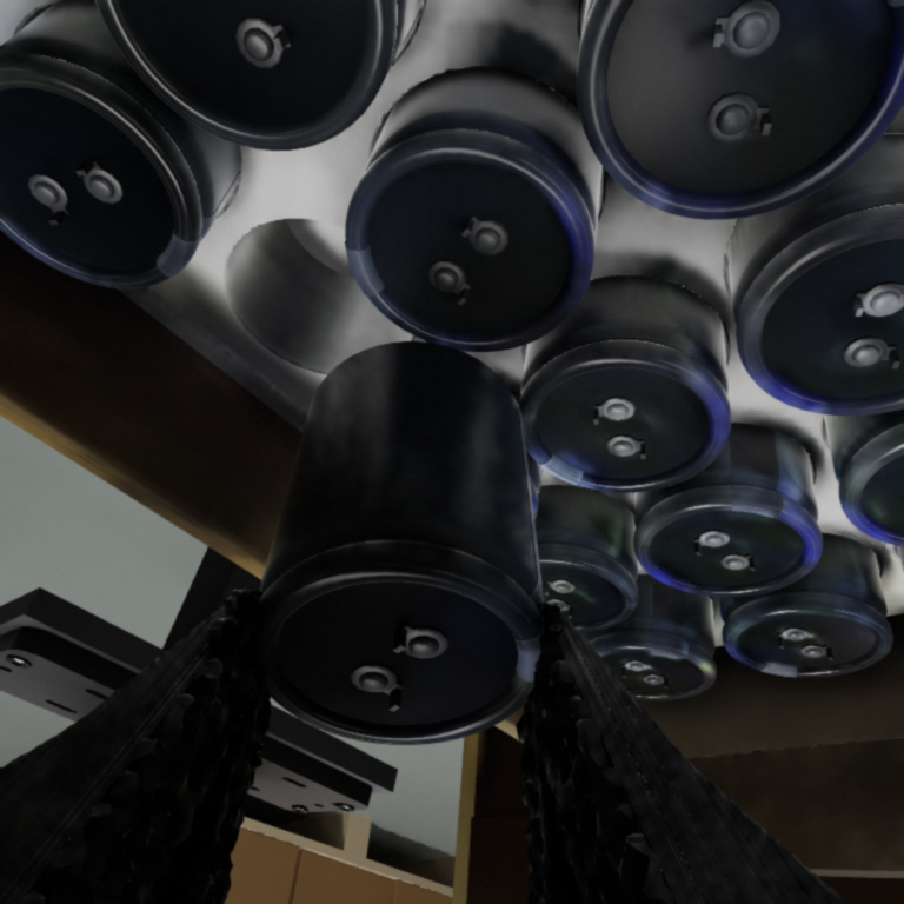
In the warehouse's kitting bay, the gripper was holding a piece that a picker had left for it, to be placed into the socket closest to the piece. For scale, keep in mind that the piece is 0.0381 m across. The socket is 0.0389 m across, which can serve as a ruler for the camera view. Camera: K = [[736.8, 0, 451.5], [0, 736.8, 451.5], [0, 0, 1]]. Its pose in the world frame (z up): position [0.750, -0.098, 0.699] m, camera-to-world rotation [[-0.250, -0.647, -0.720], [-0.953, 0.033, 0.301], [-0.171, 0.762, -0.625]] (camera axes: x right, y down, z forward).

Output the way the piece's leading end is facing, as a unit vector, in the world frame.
[-0.16, 0.21, -0.96]

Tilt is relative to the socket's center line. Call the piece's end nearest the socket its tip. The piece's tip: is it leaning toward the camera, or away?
away

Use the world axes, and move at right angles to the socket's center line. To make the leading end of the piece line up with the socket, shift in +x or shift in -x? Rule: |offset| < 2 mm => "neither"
+x

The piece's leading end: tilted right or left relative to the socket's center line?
left

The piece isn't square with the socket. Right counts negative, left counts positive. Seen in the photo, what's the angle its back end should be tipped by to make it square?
5°
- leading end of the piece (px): (416, 431)
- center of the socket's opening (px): (320, 305)
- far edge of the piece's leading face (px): (386, 505)
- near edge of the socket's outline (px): (340, 228)
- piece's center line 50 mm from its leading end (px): (398, 668)
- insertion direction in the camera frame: [0.17, -0.76, 0.63]
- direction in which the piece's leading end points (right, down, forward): [0.01, -0.62, 0.78]
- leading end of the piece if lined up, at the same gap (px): (277, 402)
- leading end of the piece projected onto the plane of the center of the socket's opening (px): (443, 330)
